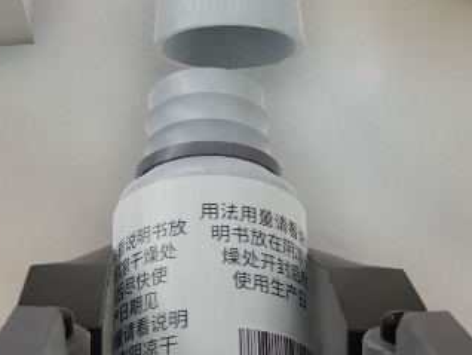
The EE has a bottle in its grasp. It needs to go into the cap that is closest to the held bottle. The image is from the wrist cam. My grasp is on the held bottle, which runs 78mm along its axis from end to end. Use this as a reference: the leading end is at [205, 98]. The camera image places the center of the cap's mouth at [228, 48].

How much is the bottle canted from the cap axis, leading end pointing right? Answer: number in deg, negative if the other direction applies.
-1
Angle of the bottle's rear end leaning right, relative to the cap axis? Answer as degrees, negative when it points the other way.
1
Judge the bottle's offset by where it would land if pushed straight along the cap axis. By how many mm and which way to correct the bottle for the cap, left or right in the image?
4 mm right
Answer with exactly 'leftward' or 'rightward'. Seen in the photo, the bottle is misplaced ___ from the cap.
leftward
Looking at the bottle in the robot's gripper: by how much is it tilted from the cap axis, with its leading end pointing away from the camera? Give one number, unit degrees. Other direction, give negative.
14
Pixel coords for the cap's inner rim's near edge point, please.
[229, 24]
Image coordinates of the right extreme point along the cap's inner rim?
[297, 47]
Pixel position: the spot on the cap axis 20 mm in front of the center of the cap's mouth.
[230, 152]
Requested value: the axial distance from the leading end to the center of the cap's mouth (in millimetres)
10 mm
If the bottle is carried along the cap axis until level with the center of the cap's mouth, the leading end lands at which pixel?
[205, 48]
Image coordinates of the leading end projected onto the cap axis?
[229, 98]
